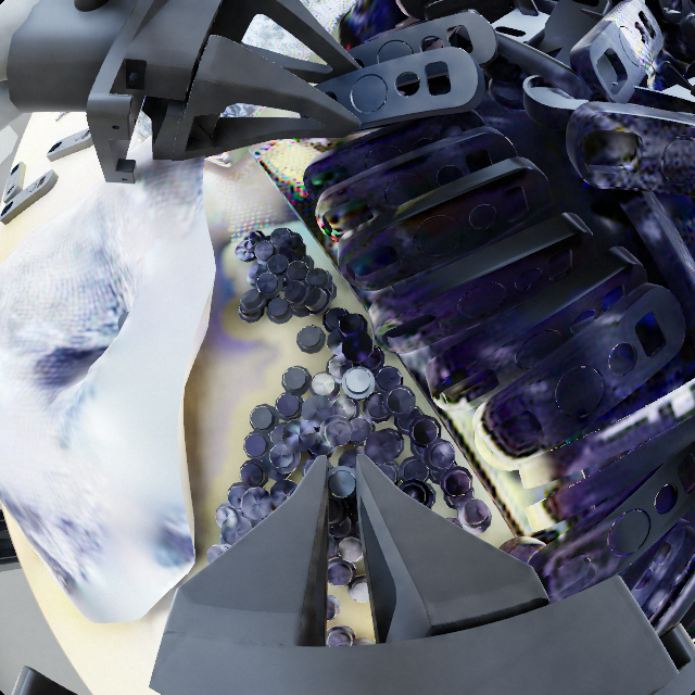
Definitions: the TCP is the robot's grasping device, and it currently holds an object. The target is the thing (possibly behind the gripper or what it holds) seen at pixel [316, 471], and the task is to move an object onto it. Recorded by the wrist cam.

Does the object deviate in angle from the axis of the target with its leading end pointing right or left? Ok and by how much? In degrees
Left, 6°
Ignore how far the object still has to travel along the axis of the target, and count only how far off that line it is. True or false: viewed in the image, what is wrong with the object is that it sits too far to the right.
True
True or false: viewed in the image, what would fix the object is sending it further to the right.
False
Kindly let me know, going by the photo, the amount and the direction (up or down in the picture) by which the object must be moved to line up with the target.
Up, 4 mm
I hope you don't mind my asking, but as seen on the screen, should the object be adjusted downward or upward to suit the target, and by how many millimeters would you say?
Upward, 4 mm
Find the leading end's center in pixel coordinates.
(341, 483)
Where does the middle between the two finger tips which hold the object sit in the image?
(341, 468)
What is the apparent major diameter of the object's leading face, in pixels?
36 px
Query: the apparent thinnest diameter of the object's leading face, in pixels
35 px
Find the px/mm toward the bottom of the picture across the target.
2.6
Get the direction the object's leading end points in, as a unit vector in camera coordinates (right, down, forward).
[-0.05, 0.37, 0.93]
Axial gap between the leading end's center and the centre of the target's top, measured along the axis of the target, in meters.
Unclear from nearly end-on: roughly 0.002 to 0.016 m. A side view would help.
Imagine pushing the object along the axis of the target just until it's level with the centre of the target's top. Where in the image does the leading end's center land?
(342, 482)
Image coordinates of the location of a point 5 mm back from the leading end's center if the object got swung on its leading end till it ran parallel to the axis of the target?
(340, 484)
